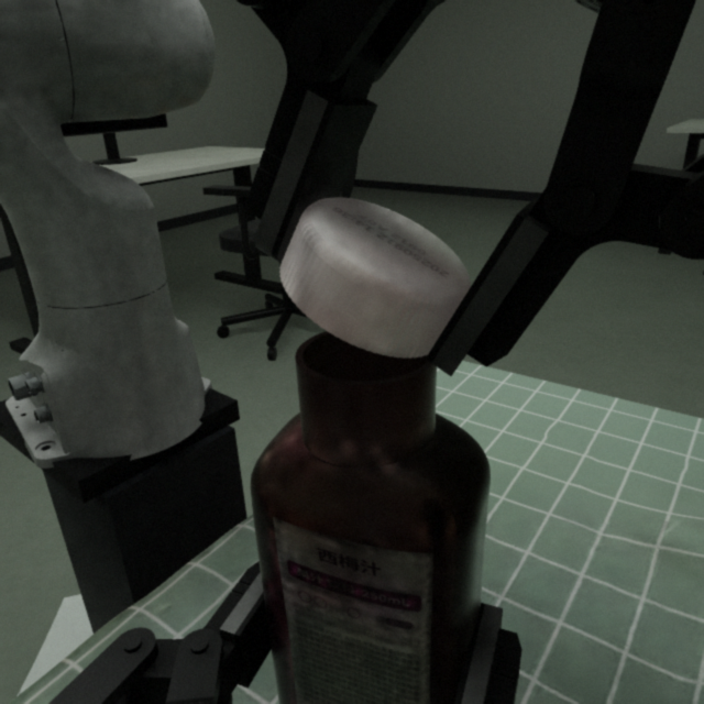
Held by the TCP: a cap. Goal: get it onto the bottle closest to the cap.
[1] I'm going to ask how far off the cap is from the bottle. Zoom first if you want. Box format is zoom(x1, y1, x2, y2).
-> zoom(210, 190, 450, 430)
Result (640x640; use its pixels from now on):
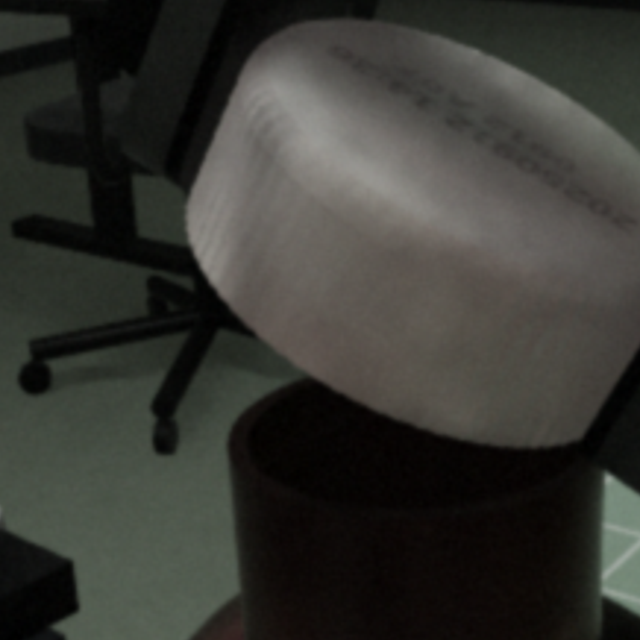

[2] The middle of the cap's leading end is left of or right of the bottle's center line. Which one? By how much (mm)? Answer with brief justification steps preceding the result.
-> Leading end at [409, 293], bottle at [416, 430]
Gap along the axis ≈ 13.3 mm
Pushed straight on, it lands at [413, 431]
Its miss has a component of 3.0 px left
Scale that way ≈ 10.95 px/mm
Offset = 3.0 / 10.95 = 0.3 mm
Final answer: Left, 0.3 mm

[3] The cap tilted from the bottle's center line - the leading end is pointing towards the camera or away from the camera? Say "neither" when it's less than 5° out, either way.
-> Away

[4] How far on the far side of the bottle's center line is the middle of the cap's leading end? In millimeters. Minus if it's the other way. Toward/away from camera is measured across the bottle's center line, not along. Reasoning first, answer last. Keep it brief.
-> Leading end at [409, 293], bottle at [416, 430]
Gap along the axis ≈ 13.3 mm
Pushed straight on, it lands at [413, 431]
Its miss has a component of 1.0 px towards the camera
Scale that way ≈ 4.56 px/mm
Offset = 1.0 / 4.56 = 0.2 mm
Final answer: -0.2

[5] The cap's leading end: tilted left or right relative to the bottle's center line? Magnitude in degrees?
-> Left, 25°

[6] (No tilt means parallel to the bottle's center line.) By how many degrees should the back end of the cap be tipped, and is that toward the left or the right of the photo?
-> 25°, toward the left.

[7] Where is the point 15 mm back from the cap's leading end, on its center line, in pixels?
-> [482, 148]

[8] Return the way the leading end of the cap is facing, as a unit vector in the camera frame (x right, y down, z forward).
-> [-0.39, 0.75, 0.53]

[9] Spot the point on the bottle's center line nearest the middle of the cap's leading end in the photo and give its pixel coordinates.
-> [412, 292]
